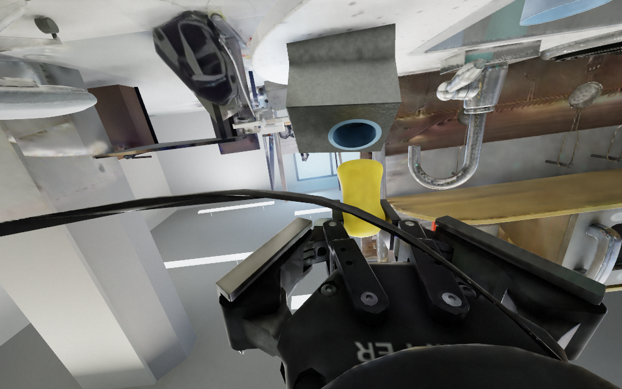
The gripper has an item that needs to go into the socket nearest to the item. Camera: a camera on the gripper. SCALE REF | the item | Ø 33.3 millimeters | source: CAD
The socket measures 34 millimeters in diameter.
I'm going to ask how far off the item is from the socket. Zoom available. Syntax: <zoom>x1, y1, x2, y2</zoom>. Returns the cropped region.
<zoom>270, 110, 460, 300</zoom>
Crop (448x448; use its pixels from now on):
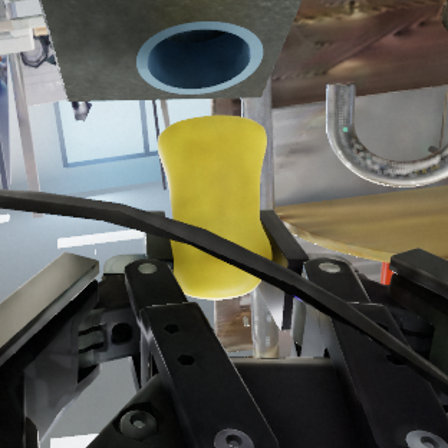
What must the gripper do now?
Swing the item's back end 7 degrees closer to the camera, pivoting on its leading end. Shift the item 3 mm left. Then push it straight in.
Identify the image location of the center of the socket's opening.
[197, 61]
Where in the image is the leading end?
[209, 132]
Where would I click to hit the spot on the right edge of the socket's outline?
[251, 56]
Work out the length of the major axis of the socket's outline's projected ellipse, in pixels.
104
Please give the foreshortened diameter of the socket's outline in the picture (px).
59
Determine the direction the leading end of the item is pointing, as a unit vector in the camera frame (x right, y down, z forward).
[0.00, -0.98, 0.21]
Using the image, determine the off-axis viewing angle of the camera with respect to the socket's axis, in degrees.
56
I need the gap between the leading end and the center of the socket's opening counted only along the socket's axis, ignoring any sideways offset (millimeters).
27
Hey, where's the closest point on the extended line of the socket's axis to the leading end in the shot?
[201, 132]
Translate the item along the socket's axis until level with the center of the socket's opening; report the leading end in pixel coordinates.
[206, 61]
